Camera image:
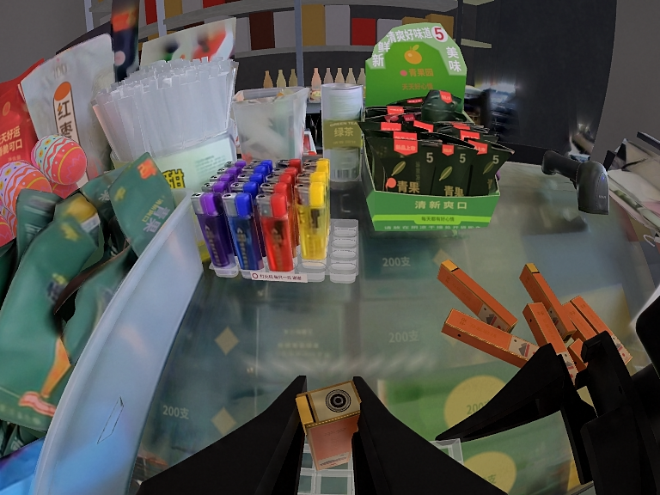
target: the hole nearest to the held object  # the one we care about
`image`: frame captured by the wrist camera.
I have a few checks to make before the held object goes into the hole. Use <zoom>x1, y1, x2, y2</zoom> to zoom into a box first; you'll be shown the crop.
<zoom>280, 395, 380, 495</zoom>
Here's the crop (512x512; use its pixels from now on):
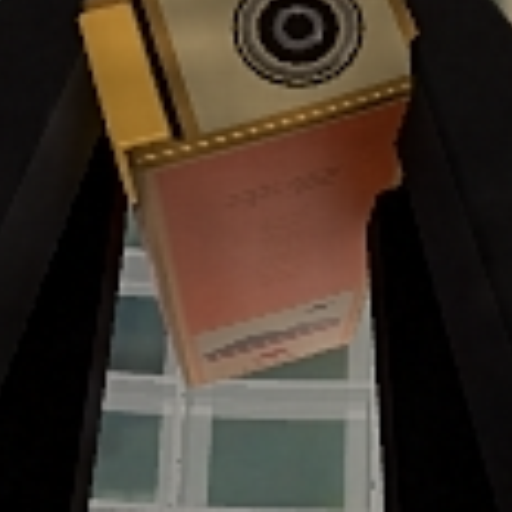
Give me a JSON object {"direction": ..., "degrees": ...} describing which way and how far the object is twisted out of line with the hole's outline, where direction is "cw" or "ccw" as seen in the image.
{"direction": "ccw", "degrees": 18.5}
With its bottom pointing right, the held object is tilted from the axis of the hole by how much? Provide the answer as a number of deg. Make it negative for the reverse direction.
-1.0
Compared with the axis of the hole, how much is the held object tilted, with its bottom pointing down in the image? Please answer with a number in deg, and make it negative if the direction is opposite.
-1.3
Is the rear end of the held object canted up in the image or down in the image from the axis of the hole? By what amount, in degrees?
1.3° down
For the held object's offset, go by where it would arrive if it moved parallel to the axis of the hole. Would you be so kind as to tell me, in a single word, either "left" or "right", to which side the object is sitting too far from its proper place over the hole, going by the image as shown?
left
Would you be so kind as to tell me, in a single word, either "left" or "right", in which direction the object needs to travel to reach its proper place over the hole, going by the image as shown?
right
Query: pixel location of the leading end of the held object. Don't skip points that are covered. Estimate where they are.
(254, 318)
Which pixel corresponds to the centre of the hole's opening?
(280, 321)
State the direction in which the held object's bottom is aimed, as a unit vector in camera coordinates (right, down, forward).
[0.00, 0.78, 0.63]
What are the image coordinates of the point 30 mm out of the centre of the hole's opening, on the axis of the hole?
(280, 249)
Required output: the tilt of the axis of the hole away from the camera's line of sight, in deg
12.5
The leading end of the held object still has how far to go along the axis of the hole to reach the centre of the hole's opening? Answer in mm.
Can't tell exactly when looking along the axis: about 0 to 11 mm. A side view would settle it.
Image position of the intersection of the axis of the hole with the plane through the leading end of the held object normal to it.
(280, 320)
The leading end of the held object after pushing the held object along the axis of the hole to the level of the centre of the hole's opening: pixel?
(254, 319)
